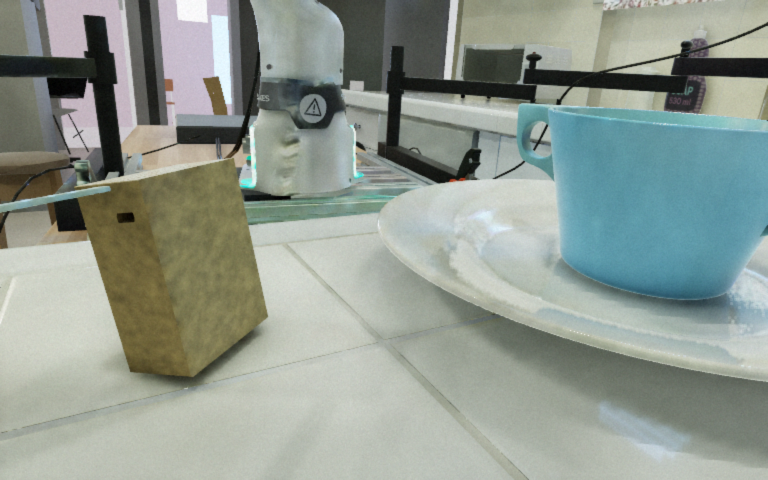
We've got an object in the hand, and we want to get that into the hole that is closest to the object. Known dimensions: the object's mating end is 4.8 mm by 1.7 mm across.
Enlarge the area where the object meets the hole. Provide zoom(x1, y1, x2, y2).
zoom(10, 100, 190, 280)
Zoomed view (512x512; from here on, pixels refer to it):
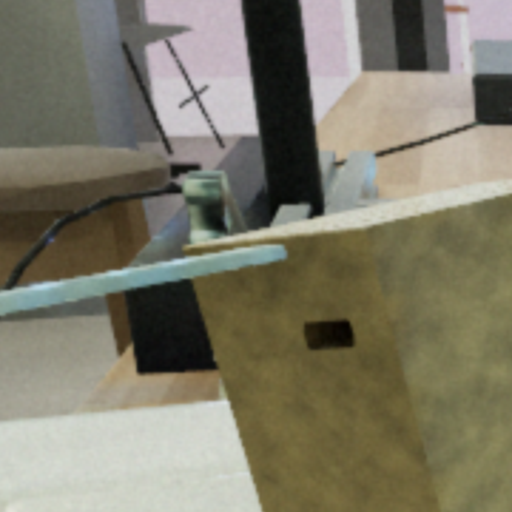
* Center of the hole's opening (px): (328, 335)
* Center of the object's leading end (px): (269, 252)
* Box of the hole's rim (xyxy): [303, 319, 354, 350]
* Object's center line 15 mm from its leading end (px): (101, 288)
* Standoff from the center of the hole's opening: 1.9 mm
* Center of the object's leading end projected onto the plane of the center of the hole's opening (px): (287, 248)
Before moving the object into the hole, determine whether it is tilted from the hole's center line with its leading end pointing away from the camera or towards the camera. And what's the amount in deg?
0°
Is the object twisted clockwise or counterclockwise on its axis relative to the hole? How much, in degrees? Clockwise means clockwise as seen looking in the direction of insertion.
1° clockwise
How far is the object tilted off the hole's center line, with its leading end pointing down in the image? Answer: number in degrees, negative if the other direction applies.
1
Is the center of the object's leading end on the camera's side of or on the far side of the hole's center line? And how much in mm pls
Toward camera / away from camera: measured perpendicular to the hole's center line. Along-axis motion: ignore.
0.9 mm to the far side
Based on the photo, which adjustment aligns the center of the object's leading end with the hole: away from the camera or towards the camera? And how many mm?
0.9 mm towards
